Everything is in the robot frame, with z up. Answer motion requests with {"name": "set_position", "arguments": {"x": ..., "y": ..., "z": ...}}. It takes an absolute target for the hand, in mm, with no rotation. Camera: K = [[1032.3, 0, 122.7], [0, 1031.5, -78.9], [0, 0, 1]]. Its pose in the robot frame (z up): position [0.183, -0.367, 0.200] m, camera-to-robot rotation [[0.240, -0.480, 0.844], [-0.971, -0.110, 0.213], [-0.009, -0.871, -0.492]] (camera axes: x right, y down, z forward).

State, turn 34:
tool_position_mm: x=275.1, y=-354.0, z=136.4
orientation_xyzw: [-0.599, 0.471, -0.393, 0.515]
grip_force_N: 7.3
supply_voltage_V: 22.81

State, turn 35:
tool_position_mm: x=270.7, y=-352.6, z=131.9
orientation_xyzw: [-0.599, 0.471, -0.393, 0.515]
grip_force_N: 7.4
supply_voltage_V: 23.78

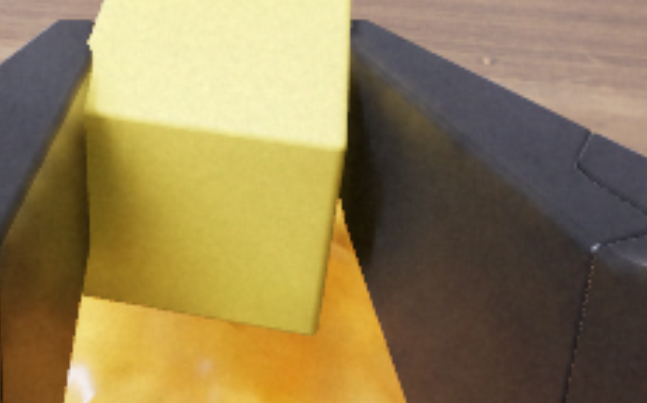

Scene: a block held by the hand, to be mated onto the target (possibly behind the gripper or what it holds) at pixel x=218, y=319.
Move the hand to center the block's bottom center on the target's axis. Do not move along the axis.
{"name": "set_position", "arguments": {"x": 268.0, "y": -354.7, "z": 131.9}}
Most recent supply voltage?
23.78 V
